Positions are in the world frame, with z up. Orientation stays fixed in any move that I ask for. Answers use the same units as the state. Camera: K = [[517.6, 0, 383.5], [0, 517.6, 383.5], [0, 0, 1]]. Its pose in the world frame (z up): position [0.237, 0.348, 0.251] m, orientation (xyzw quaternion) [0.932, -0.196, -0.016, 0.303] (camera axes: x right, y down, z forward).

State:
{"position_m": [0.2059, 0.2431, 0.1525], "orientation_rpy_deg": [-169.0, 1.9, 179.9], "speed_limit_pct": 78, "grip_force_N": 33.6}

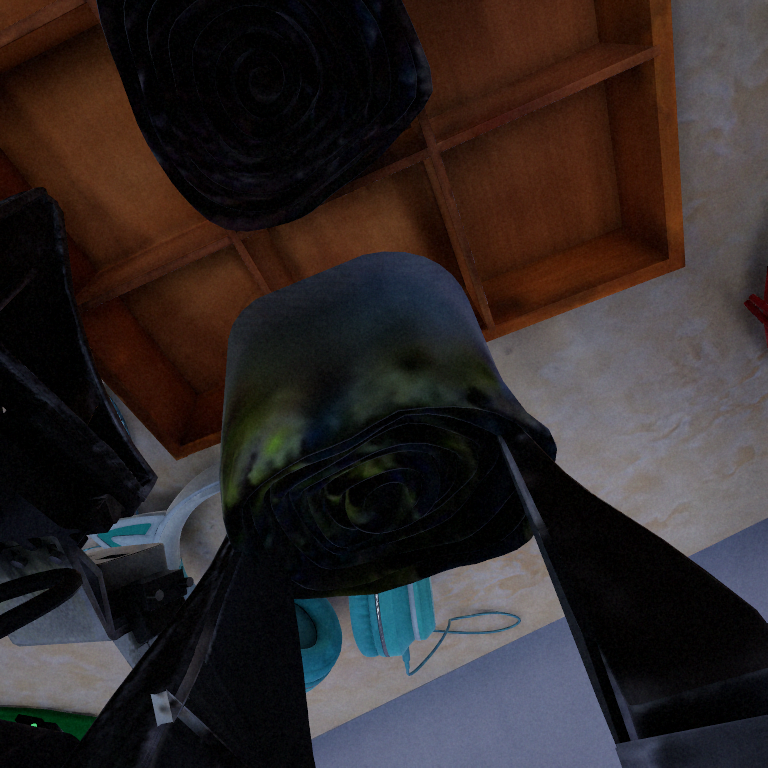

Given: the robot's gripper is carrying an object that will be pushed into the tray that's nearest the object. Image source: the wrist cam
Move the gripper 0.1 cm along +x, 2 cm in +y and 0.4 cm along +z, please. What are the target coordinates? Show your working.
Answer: Now at [0.2059, 0.2431, 0.1525]
Move by [0.0010, 0.0200, 0.0040]
x: 0.2059 + 0.0010 = 0.2069
y: 0.2431 + 0.0200 = 0.2631
z: 0.1525 + 0.0040 = 0.1565
So: [0.2069, 0.2631, 0.1565]
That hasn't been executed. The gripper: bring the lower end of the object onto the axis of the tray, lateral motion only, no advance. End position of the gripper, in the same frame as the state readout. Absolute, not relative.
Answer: [0.2126, 0.2413, 0.1525]
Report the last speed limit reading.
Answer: 78%
